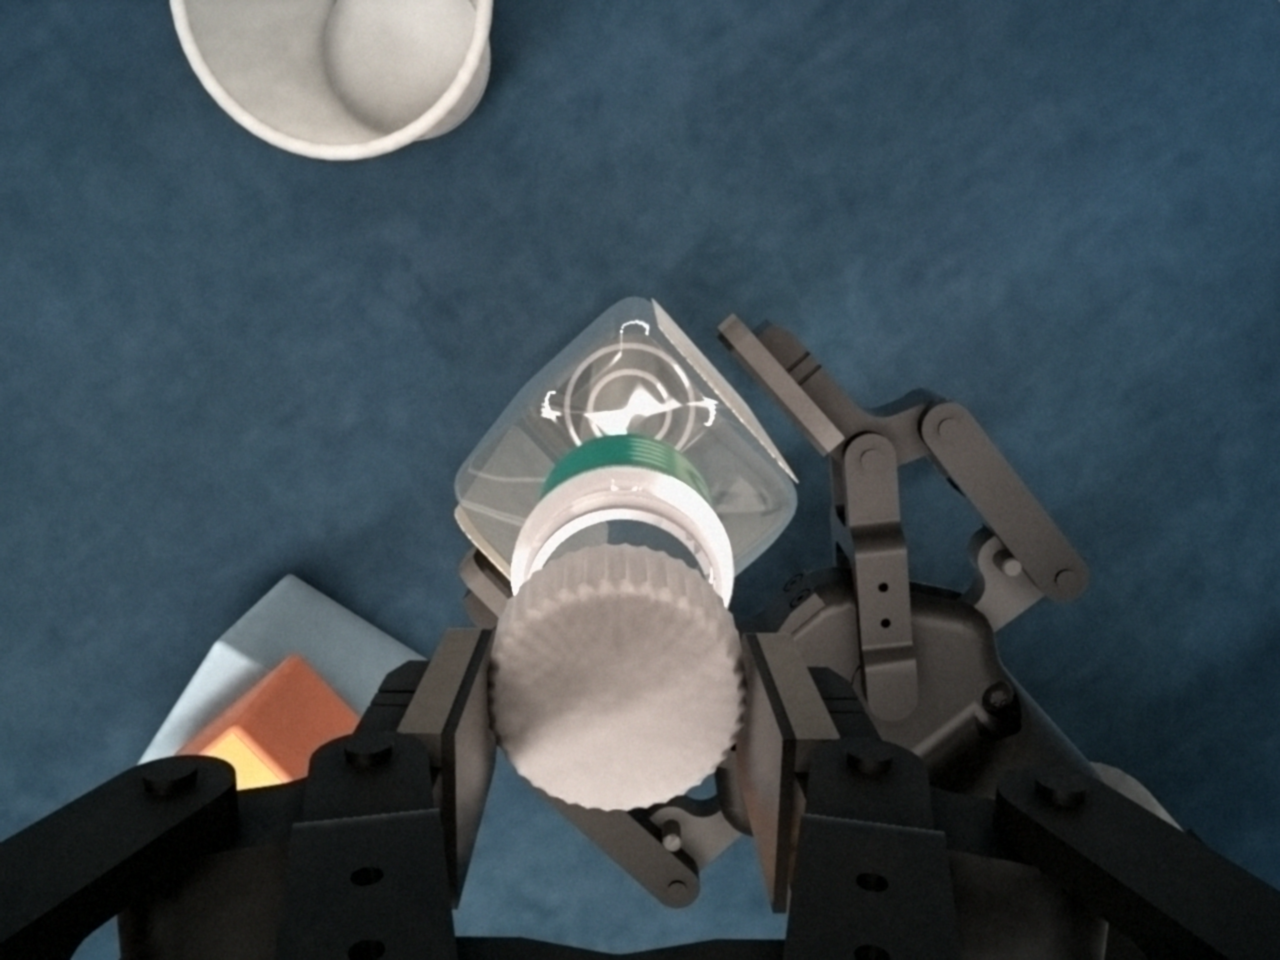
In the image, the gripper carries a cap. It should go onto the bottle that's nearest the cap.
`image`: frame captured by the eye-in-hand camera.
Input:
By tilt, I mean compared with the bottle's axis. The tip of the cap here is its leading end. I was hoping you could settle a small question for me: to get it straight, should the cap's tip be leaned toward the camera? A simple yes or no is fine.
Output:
No
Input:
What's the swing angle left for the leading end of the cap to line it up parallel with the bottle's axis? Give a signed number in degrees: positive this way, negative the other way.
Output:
-1.4
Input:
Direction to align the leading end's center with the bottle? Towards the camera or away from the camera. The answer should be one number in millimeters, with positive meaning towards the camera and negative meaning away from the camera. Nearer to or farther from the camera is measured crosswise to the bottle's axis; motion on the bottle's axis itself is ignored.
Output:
5
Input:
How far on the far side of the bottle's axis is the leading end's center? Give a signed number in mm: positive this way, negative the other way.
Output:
5
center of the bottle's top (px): (621, 603)
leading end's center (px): (616, 655)
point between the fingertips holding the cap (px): (618, 709)
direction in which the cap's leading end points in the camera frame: [-0.02, -0.32, 0.95]
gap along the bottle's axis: 8 mm
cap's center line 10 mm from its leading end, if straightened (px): (614, 682)
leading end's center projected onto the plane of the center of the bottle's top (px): (617, 635)
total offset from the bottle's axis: 5 mm
